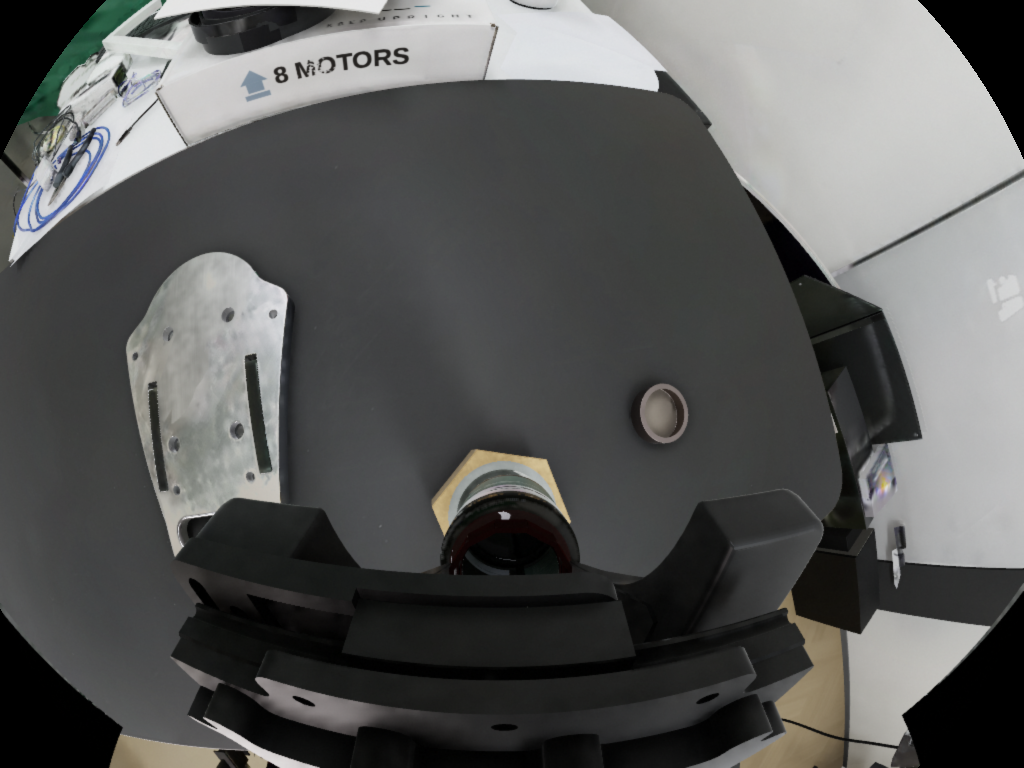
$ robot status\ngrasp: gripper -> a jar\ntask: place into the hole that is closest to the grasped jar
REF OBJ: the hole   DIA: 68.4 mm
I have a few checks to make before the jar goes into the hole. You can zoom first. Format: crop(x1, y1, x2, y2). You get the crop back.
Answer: crop(380, 380, 650, 650)
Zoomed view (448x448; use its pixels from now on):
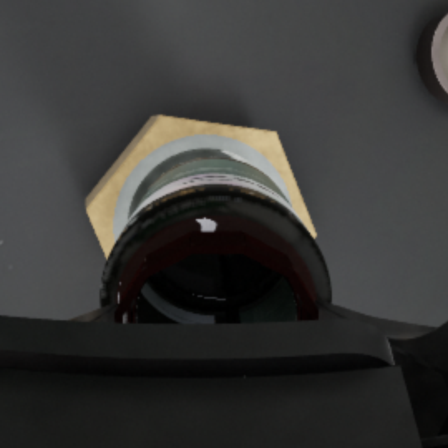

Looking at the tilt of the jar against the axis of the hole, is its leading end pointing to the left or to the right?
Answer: right

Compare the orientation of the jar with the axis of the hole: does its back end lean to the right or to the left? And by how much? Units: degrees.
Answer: 11 deg left

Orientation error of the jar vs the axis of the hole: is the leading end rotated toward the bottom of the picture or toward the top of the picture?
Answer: up

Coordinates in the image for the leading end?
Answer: (213, 232)

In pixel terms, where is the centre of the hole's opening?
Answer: (205, 225)

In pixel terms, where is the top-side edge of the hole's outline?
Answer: (205, 148)

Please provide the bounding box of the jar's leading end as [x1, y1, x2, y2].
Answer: [139, 159, 288, 302]

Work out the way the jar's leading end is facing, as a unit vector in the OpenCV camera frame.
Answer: [-0.01, 0.12, 0.99]

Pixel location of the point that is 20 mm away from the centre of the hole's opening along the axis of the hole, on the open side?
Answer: (214, 232)

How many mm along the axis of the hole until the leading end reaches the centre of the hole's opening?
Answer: Hard to tell when looking along the axis: about 19 to 49 mm. A look from the side would settle it.

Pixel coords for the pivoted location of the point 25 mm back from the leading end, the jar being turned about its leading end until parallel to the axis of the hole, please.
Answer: (227, 244)

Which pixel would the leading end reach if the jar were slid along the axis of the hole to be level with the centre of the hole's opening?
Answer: (202, 223)
